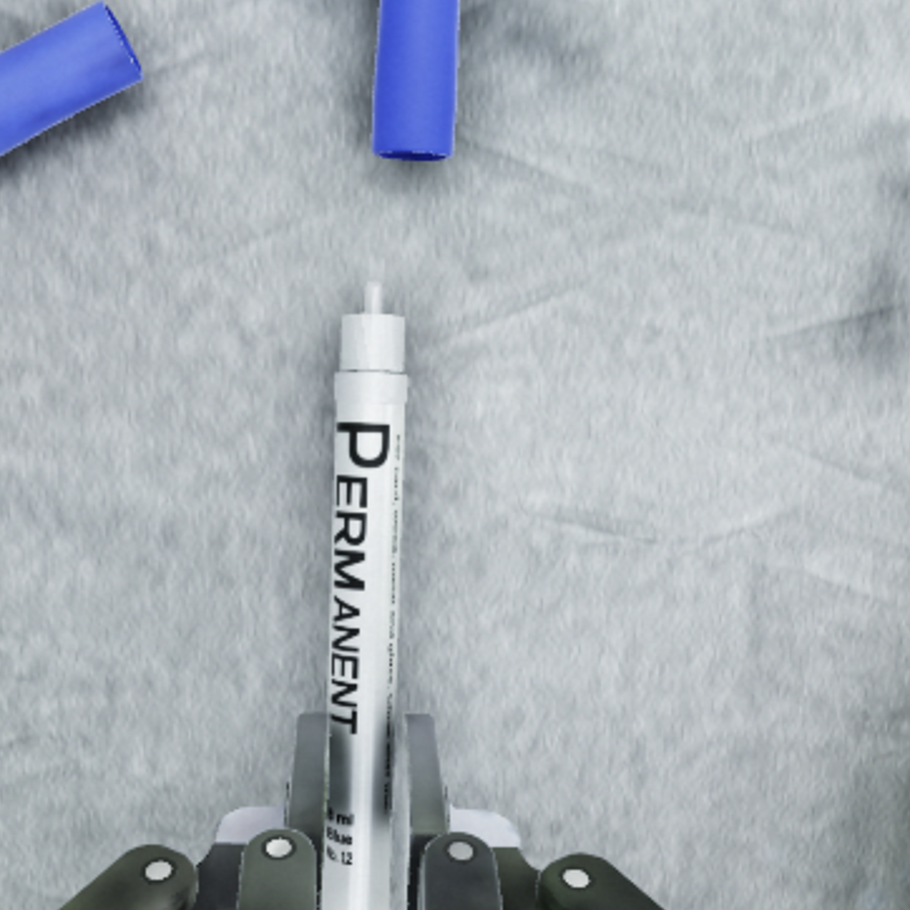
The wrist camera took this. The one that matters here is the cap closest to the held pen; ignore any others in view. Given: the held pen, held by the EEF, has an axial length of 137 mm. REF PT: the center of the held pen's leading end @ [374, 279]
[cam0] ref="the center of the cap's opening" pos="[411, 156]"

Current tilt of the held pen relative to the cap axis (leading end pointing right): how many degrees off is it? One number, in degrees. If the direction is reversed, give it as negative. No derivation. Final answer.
-1
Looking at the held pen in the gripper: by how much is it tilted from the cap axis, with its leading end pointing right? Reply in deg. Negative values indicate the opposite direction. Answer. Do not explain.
-1
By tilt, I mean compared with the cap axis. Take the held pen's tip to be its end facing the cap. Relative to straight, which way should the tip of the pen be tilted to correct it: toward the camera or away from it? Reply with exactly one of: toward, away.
toward
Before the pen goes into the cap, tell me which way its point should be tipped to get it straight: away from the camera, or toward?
Toward
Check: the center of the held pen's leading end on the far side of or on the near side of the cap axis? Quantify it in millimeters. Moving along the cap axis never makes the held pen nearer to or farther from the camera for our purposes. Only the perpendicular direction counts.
Can't tell exactly from this view: somewhere between 11.0 mm to the near side and 6.0 mm to the far side. A closer look or another angle would help.
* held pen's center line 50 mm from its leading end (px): [367, 523]
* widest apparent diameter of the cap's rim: 70 px
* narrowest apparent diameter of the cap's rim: 9 px
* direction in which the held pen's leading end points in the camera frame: [0.03, -1.00, -0.04]
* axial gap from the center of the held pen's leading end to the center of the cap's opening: 24.9 mm
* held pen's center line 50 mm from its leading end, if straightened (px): [364, 517]
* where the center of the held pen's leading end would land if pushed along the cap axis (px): [380, 152]
